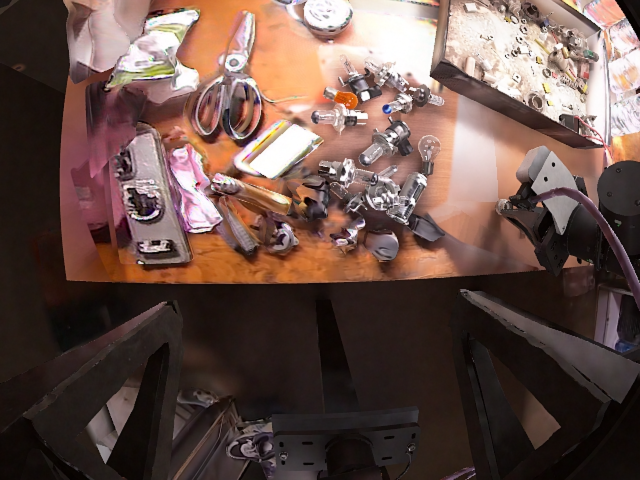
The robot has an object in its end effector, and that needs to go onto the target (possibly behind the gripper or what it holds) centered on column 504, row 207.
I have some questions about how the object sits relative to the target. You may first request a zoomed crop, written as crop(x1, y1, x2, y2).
crop(460, 150, 560, 250)
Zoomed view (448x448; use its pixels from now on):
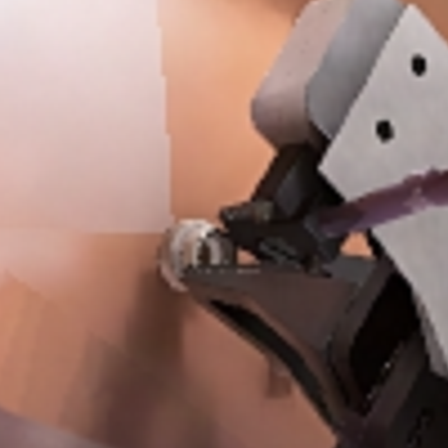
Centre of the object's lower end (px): (204, 258)
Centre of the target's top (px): (200, 256)
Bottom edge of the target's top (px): (202, 292)
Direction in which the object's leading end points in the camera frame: [-0.04, -0.07, 1.00]
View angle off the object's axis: 35°
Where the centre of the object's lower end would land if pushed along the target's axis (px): (191, 259)
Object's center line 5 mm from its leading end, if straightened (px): (213, 258)
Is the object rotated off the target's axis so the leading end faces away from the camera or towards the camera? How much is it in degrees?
Can't tell exactly from this view: somewhere between 22° towards and 11° away. I'd look again from closer, or from another side.
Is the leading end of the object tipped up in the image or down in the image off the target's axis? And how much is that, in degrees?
Can't tell exactly from this view: somewhere between 23° up and 11° down. A closer look or another angle would help.
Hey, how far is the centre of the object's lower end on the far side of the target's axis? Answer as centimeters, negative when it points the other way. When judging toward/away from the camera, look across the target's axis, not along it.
-0.35
